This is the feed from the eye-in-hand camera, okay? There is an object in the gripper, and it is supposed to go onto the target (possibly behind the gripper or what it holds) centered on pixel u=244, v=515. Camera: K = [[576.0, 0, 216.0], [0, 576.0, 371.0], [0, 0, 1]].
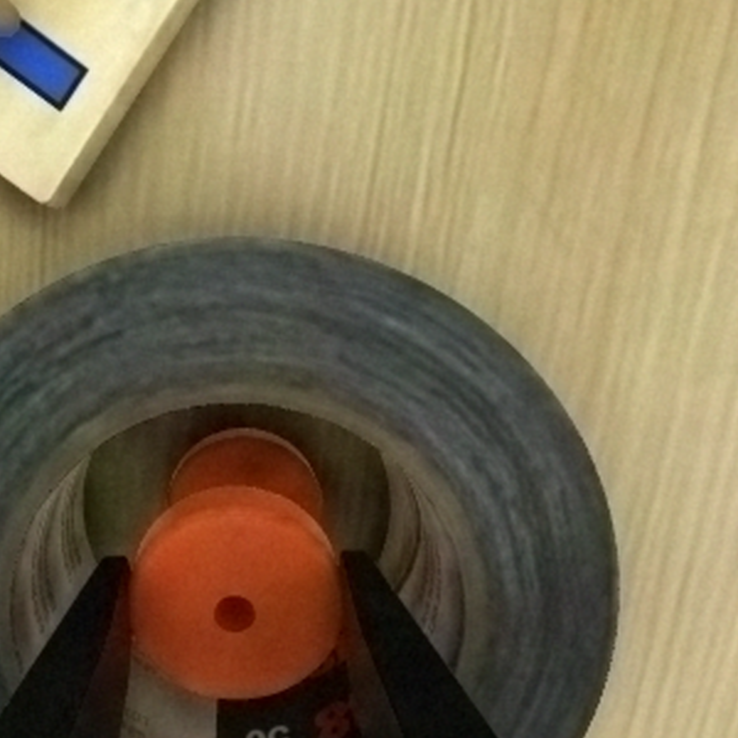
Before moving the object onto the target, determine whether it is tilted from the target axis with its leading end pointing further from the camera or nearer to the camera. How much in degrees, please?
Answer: 3° nearer

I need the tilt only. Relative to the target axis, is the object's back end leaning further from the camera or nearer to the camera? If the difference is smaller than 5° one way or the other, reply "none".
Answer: none

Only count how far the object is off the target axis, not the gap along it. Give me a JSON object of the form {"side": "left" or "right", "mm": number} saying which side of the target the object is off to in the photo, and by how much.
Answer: {"side": "left", "mm": 2.1}

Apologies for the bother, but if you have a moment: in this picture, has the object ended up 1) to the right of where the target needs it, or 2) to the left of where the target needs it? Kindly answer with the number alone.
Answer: 2
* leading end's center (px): [235, 576]
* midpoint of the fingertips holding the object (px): [226, 569]
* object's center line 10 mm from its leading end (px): [235, 610]
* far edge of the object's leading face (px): [237, 663]
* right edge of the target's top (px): [324, 514]
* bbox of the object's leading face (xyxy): [135, 484, 335, 662]
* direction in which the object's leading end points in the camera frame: [0.03, -0.22, 0.98]
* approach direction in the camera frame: [0.03, -0.16, 0.99]
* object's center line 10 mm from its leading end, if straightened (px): [235, 607]
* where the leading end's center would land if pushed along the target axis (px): [234, 514]
